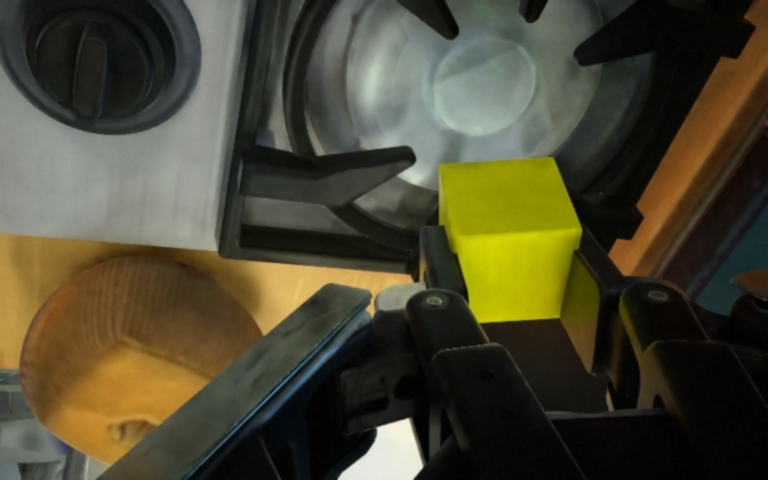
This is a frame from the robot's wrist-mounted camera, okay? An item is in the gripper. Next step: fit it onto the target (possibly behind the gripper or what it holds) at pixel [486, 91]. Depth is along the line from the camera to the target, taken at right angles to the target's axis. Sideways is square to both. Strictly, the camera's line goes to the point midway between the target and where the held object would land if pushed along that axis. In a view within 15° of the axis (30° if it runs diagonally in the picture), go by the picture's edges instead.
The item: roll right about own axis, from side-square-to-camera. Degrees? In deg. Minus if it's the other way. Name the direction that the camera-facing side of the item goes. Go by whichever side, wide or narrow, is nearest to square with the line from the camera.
+14

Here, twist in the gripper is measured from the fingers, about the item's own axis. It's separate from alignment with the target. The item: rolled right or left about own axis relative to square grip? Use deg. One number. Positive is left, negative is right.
+2

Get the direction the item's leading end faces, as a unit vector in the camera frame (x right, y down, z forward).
[-0.04, -0.66, 0.75]

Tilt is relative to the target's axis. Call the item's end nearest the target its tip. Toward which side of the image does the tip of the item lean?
Right

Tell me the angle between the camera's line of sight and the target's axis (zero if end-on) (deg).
32

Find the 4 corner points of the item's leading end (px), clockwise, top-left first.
(438, 162), (553, 155), (541, 241), (438, 248)

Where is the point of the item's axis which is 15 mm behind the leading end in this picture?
(502, 241)

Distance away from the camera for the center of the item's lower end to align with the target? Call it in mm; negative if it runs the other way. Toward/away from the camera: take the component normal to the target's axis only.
-11.6

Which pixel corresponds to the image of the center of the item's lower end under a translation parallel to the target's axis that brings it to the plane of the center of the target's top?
(460, 147)

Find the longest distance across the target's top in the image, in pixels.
105

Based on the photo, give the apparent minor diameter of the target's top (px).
86

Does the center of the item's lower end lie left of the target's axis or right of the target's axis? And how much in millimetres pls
15.0 mm left

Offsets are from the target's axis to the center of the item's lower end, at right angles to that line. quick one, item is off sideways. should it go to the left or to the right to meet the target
to the right

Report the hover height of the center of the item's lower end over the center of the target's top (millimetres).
30.6
